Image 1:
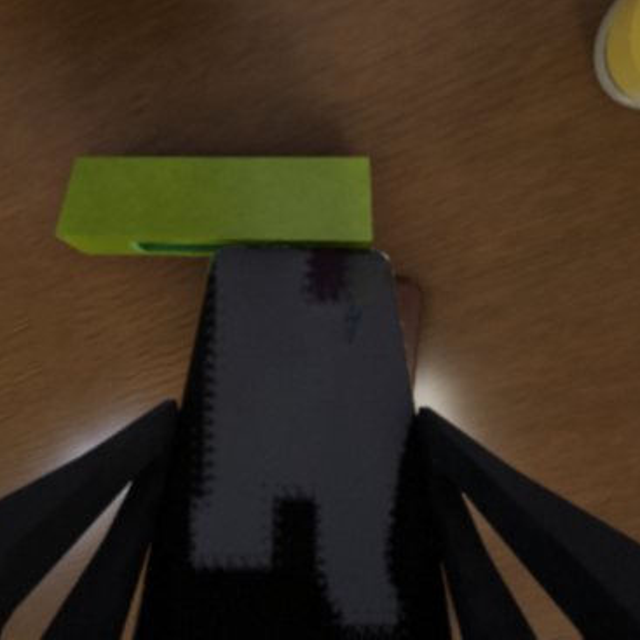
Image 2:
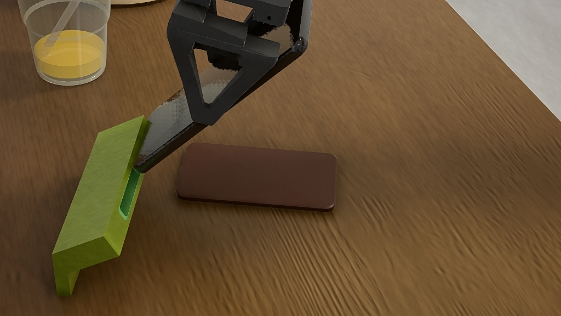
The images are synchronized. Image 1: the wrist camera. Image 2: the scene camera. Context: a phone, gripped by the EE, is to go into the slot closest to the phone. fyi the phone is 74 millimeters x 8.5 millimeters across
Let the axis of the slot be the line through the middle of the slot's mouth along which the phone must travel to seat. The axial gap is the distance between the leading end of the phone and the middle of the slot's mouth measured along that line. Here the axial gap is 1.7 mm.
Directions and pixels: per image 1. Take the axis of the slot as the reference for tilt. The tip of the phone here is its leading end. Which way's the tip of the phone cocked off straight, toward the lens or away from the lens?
Away
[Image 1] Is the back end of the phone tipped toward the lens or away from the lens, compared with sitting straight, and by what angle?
Toward the lens, 16°
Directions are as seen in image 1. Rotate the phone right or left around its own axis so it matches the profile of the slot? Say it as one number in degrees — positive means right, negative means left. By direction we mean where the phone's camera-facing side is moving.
-2
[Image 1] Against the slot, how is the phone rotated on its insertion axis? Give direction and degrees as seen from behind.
Clockwise 2°
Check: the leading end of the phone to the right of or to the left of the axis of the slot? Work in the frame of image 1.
right
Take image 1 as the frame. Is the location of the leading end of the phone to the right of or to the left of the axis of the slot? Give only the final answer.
right
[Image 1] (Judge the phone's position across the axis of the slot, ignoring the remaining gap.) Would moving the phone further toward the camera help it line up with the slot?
No
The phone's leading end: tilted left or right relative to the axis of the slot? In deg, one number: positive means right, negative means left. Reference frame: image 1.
1
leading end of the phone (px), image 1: [300, 251]
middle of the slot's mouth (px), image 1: [222, 248]
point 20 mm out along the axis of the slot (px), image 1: [217, 292]
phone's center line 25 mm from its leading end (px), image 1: [299, 301]
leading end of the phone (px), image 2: [143, 144]
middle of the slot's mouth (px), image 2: [134, 177]
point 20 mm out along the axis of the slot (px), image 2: [158, 168]
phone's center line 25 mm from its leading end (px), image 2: [167, 126]
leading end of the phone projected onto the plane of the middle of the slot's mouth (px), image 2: [141, 145]
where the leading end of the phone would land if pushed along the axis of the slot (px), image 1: [300, 247]
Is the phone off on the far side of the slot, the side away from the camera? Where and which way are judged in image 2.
Yes
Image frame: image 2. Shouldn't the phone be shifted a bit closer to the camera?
Yes
